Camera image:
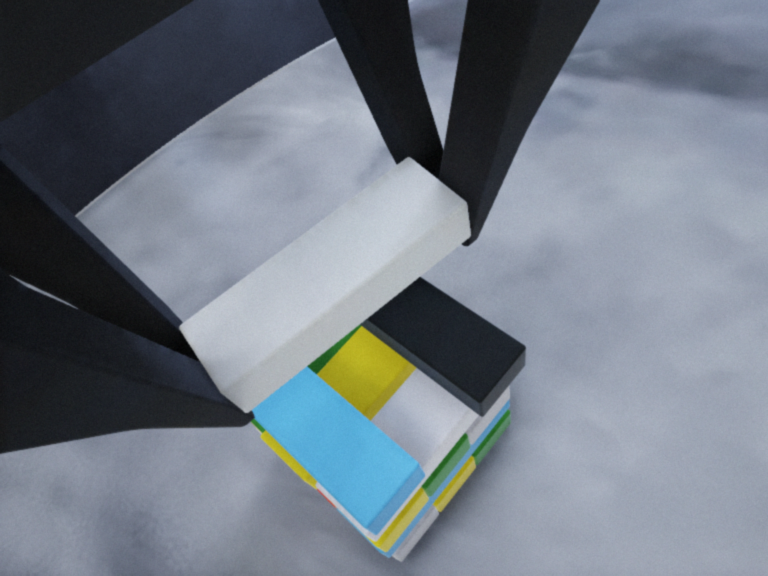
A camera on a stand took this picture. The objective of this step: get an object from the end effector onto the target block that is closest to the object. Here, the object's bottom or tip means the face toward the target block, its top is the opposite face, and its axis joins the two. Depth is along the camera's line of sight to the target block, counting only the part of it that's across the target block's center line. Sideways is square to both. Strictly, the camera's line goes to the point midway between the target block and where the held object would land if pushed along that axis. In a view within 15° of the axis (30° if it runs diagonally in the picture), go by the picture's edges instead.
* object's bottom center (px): [339, 293]
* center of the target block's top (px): [360, 369]
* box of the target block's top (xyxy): [311, 324, 409, 418]
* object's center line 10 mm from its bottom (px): [323, 264]
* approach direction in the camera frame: [0.20, 0.51, 0.84]
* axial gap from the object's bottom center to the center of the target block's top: 3.82 cm
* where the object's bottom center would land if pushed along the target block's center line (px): [381, 372]
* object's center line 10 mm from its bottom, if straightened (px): [323, 264]
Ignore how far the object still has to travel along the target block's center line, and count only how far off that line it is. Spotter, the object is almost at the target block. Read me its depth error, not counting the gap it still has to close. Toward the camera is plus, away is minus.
+3.6 mm
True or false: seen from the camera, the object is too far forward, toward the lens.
True
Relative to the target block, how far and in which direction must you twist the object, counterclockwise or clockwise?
Twist it 9° counterclockwise.
